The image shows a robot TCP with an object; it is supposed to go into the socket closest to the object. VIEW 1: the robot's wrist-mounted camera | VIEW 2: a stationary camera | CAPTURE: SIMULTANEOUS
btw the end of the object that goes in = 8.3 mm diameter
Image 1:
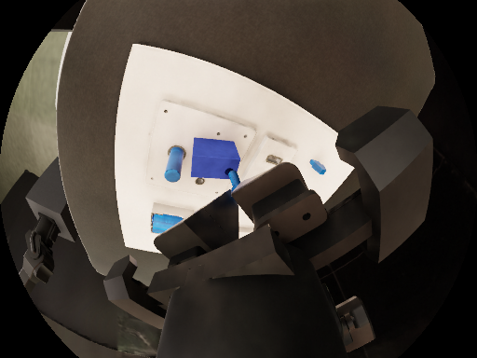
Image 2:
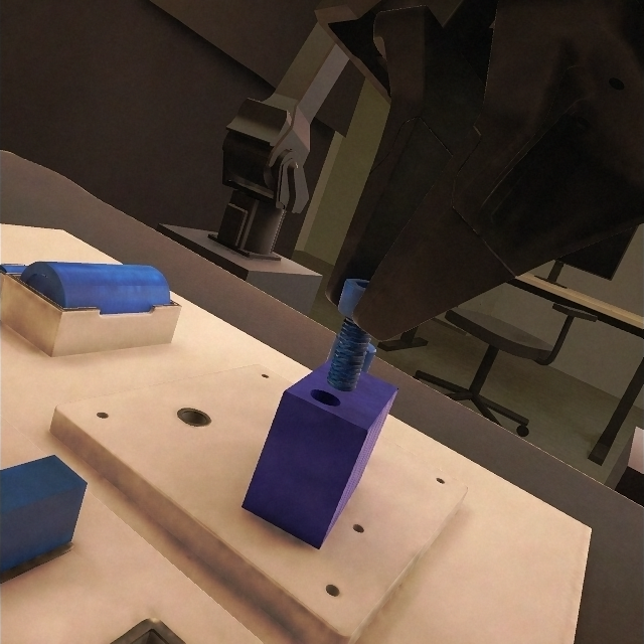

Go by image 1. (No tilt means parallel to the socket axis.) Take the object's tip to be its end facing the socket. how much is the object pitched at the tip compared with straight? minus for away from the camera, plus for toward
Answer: +6°
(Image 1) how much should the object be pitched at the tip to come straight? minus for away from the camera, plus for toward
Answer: -6°
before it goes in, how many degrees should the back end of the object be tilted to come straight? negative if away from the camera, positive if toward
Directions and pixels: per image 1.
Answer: +6°
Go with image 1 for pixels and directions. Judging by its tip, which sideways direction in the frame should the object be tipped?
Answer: Right
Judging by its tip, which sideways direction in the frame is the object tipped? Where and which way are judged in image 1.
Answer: Left
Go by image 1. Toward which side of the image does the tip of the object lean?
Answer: Left
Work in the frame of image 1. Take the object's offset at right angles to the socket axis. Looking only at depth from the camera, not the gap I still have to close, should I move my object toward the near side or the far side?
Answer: Toward the far side.
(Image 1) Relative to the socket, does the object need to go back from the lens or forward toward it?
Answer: Back from the lens, 2.2 mm.
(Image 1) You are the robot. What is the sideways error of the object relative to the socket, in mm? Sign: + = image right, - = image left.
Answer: +2.7 mm
